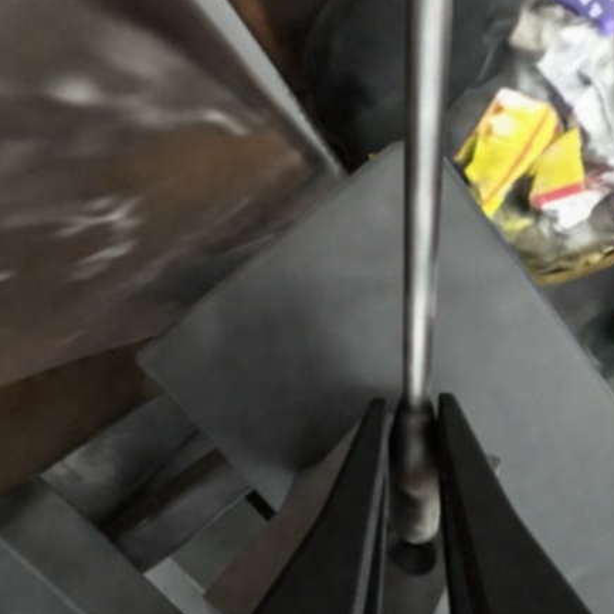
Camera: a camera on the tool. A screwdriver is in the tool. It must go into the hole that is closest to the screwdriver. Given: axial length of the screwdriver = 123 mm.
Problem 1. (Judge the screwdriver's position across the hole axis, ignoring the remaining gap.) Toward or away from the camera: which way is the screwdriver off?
Away from the camera
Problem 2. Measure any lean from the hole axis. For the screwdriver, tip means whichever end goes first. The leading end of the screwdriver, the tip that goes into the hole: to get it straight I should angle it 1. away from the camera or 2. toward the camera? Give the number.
2
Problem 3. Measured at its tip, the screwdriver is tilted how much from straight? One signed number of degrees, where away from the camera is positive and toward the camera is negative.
+3°
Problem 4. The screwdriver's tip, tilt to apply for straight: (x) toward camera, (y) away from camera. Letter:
x
